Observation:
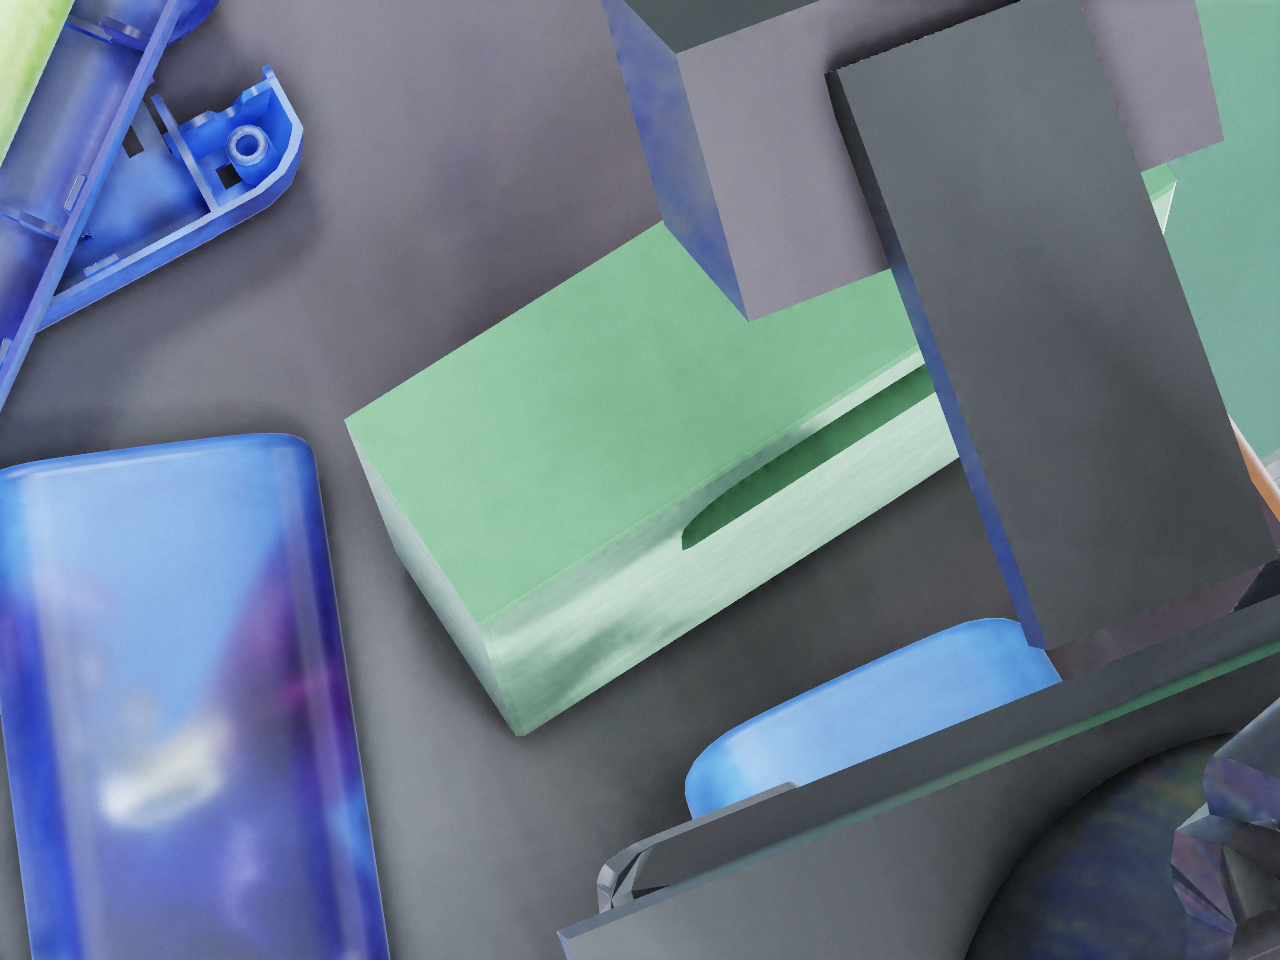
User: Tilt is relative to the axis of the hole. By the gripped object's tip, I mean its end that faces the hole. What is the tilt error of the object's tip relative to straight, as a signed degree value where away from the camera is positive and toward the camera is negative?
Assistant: +26.3°
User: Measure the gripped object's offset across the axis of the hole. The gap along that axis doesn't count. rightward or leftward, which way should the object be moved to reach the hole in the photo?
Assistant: rightward
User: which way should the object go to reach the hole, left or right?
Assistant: right
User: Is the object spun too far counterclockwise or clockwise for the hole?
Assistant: Clockwise
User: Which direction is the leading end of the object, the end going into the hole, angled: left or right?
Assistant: right
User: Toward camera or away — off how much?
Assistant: 12 mm toward the camera.
